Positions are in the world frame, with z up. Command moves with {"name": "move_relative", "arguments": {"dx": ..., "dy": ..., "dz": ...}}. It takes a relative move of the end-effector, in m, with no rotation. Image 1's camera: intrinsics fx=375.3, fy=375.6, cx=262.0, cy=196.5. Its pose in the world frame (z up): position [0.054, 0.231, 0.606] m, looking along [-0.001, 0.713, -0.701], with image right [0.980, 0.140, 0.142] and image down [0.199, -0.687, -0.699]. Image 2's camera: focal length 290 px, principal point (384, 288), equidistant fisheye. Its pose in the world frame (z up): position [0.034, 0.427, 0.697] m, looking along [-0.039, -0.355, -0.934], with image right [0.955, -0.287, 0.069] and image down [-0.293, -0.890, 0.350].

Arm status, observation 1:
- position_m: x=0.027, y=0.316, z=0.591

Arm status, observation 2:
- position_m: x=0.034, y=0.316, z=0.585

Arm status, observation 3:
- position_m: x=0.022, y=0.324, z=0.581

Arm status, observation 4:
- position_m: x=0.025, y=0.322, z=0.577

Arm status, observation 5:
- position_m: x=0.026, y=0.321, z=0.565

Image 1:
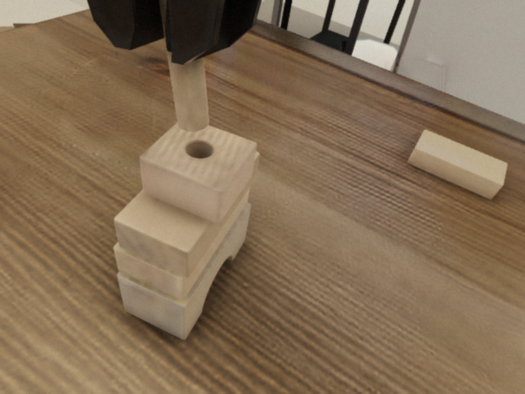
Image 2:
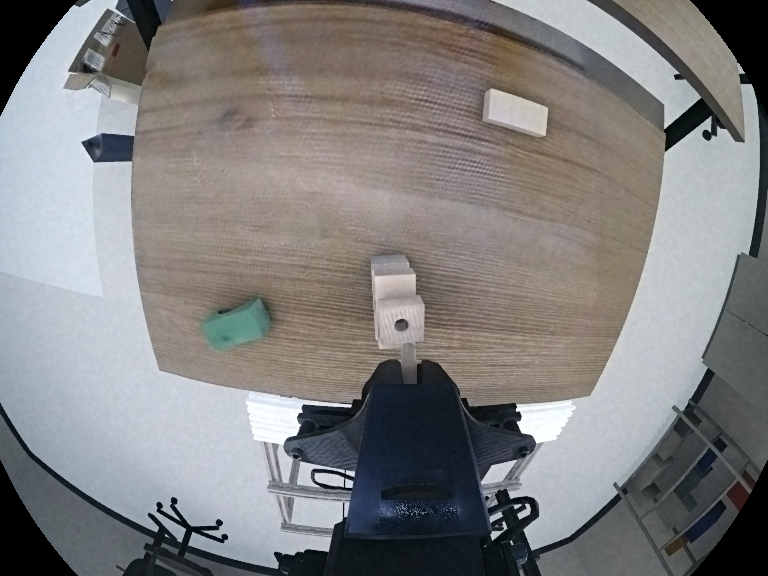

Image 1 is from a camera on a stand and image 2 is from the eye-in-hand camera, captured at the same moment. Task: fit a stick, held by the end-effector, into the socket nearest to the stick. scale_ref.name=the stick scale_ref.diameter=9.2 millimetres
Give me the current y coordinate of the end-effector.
0.321

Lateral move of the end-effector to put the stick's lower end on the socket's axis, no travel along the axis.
{"name": "move_relative", "arguments": {"dx": 0.000, "dy": 0.009, "dz": 0.000}}

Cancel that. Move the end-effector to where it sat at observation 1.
{"name": "move_relative", "arguments": {"dx": 0.001, "dy": -0.005, "dz": 0.026}}

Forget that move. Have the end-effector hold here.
{"name": "move_relative", "arguments": {"dx": 0.000, "dy": 0.000, "dz": 0.000}}
